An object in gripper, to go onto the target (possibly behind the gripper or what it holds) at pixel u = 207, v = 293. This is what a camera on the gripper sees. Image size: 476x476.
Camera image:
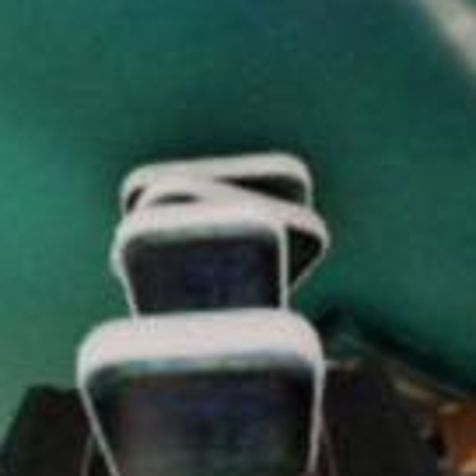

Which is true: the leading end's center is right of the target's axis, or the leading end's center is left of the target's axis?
left

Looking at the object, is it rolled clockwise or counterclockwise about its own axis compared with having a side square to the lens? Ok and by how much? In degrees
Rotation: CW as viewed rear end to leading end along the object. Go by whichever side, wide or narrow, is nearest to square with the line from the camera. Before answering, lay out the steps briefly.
Across its leading end, its midline runs from (118, 379) to (291, 367)
Square to the camera, that would run from (118, 376) to (291, 369)
So it's rolled about 3° counterclockwise
Answer: 3 deg counterclockwise

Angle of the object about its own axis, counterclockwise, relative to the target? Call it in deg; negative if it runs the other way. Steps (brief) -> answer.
Across its leading end, its midline runs from (118, 379) to (291, 367)
Matched to the target, that would run from (118, 380) to (291, 366)
So it's rolled about 1° clockwise
Answer: -1

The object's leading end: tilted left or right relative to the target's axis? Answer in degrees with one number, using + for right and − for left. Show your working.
Leading end at (204, 373)
10 mm back along its center line: (207, 429)
If it were straight, that would be at (207, 429)
The difference has a component of 0.4 px left
At about 6.06 px/mm, that's 0.4 / 6.06 = 0.1 mm
Its rear end leans asin(0.1 / 10) = 1° that way, so its leading end points right
Answer: 1

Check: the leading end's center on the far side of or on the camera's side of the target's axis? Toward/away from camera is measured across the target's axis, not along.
camera's side

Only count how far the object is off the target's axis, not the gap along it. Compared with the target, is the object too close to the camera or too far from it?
Too close
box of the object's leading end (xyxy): [97, 297, 293, 432]
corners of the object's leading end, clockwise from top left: (97, 311), (293, 297), (290, 423), (135, 432)
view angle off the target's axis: 54 deg
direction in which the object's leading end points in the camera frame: [-0.02, -0.65, 0.76]
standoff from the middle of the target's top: 30.6 mm
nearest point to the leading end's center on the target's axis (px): (215, 423)
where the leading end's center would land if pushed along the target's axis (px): (197, 239)
